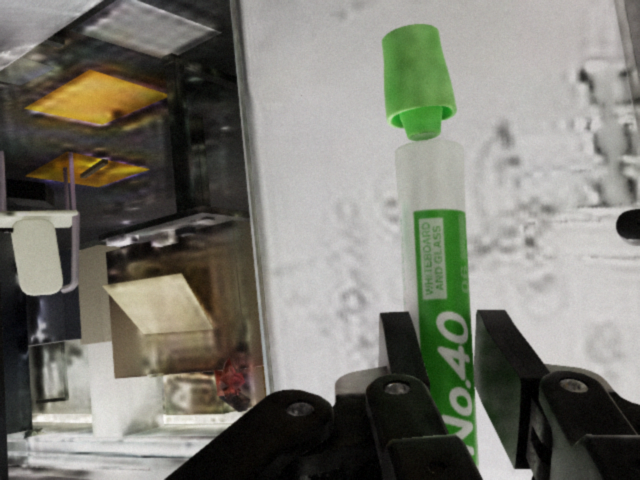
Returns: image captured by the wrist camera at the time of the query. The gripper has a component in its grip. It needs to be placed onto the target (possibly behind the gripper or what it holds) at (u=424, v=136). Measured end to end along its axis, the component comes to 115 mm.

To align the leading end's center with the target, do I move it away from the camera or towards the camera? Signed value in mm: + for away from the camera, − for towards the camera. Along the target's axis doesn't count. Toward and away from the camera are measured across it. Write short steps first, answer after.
Leading end at [428, 148], target at [424, 136]
Gap along the axis ≈ 2.8 mm
Pushed straight on, it lands at [427, 138]
Its miss has a component of 2.7 px away from the camera
Scale that way ≈ 1.0 px/mm
Offset = 2.7 / 1.0 = 2.7 mm
So: -2.7
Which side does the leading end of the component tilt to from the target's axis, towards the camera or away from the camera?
away
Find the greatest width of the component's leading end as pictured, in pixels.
69 px
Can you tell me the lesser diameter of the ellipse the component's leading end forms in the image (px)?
19 px
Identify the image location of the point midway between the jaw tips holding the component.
[439, 347]
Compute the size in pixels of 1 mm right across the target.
3.8
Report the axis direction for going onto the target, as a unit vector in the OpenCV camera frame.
[-0.11, -0.98, 0.14]
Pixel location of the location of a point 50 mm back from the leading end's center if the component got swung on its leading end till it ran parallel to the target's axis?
[454, 335]
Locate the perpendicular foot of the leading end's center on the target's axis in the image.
[425, 146]
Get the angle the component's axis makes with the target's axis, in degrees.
5 degrees
